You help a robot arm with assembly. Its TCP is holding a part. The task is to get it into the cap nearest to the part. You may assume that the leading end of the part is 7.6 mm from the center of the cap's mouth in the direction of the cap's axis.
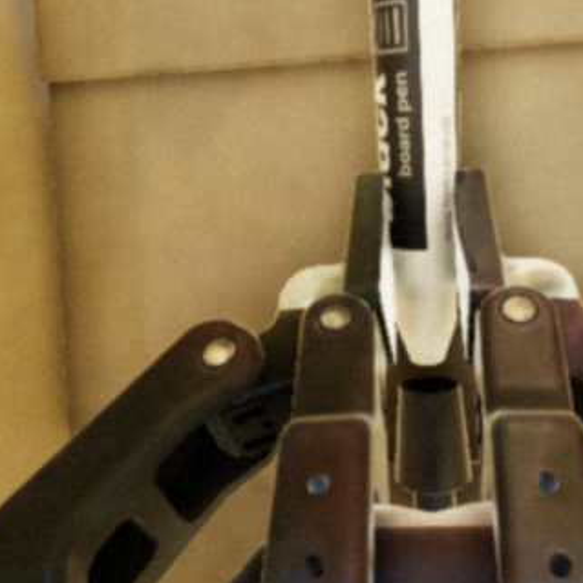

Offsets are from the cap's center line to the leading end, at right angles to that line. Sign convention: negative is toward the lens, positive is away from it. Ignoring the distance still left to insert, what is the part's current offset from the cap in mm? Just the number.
-4
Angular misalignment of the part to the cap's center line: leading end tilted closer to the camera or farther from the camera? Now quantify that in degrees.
12.2° farther
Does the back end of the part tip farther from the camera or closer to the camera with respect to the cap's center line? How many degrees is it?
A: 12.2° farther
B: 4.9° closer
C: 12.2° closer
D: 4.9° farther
C
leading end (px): (427, 357)
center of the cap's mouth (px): (429, 385)
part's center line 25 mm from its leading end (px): (423, 255)
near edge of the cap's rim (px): (430, 394)
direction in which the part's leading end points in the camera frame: [0.05, 0.97, 0.25]
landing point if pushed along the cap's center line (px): (428, 389)
